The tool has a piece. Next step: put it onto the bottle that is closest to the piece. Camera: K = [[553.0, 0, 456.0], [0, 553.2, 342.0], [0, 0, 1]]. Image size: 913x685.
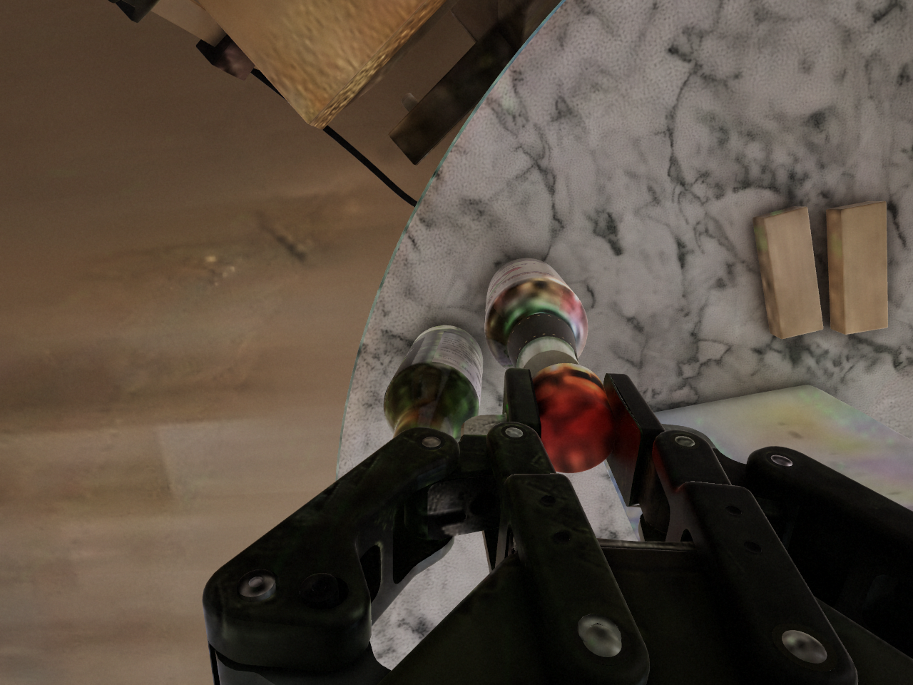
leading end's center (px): (563, 399)
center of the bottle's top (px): (551, 380)
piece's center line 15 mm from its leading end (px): (570, 426)
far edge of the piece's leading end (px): (574, 432)
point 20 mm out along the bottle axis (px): (558, 401)
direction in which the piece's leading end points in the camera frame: [0.04, -0.41, 0.91]
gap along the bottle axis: 20 mm
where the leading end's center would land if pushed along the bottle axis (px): (556, 378)
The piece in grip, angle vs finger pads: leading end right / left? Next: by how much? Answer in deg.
right, 1°
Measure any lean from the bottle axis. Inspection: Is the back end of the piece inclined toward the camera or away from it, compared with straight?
The back end is inclined 10° away from the camera.
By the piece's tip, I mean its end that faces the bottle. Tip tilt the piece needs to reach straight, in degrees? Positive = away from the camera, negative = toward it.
+10°
